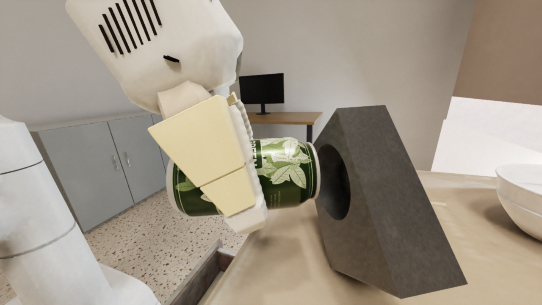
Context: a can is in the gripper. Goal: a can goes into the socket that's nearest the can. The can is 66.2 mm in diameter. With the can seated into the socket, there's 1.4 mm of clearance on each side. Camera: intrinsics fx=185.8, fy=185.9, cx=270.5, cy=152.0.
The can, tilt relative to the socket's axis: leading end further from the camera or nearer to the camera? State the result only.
Nearer
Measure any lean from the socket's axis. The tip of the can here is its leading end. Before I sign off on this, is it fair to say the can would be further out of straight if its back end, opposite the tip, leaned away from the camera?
Yes
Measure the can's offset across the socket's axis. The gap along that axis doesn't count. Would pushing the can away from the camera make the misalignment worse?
Yes
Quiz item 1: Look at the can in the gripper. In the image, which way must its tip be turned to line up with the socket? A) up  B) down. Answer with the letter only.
A
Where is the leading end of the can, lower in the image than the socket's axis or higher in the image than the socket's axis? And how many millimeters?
Higher, 12.0 mm
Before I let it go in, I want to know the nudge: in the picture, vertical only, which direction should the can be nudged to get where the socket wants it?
Down
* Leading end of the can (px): (310, 170)
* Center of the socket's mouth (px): (329, 181)
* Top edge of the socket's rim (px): (323, 144)
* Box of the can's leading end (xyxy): [303, 142, 320, 199]
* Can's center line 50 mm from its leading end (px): (259, 174)
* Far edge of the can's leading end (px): (303, 172)
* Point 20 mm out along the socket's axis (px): (308, 183)
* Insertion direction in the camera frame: [0.99, -0.09, 0.13]
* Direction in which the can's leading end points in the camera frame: [0.99, -0.06, 0.08]
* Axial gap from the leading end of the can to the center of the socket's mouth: 13.8 mm
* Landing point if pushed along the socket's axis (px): (324, 168)
